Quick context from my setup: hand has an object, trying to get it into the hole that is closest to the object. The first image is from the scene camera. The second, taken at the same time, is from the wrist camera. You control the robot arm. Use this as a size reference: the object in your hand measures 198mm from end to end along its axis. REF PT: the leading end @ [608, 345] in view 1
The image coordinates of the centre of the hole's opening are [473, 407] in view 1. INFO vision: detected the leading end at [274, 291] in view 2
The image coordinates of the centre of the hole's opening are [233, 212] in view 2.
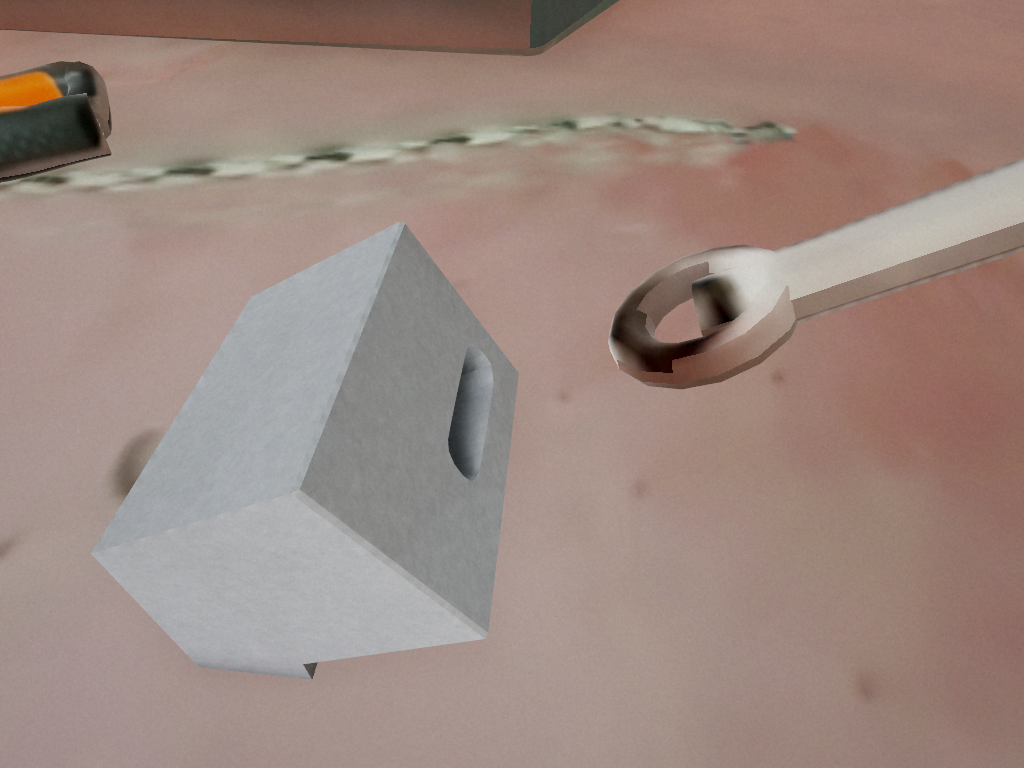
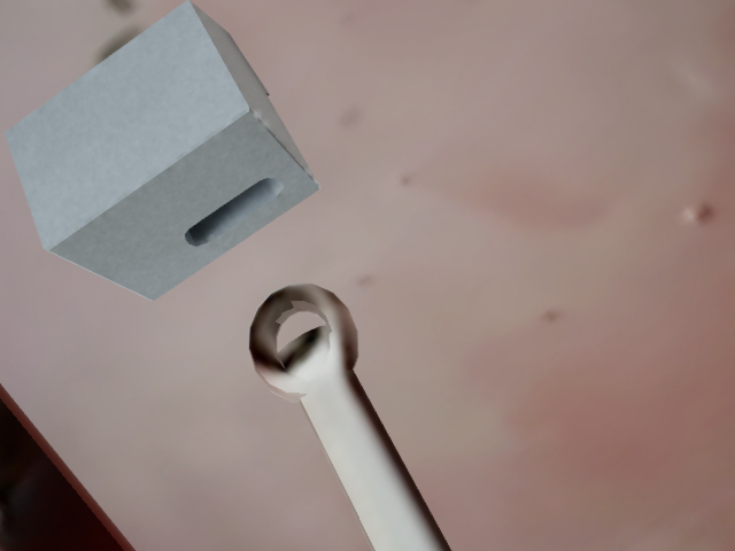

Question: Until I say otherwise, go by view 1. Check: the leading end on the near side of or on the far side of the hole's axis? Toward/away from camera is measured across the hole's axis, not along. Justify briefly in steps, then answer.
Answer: View 1: leading end at [608, 345], hole at [473, 407]
View 2: leading end at [274, 291], hole at [233, 212]
Let g be the gap along the axis, d the offset away from view 1's camera, and s the offset downward in view 1
s ≈ -2.7 mm
In view 1 it looks 23.8 mm out along the axis: 0.88 g + 0.48 d + 0.01 s = 23.8
In view 2 it looks 0.3 mm across the axis (right is positive): 0.9 d - 0.44 s = 0.3
Solving: g = 27.6 mm, d = -1.0 mm
Answer: near side
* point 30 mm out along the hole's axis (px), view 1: [628, 356]
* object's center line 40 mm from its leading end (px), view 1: [883, 252]
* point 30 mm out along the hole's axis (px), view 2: [279, 304]
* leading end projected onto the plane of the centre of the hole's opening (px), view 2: [232, 206]
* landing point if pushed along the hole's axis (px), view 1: [466, 394]
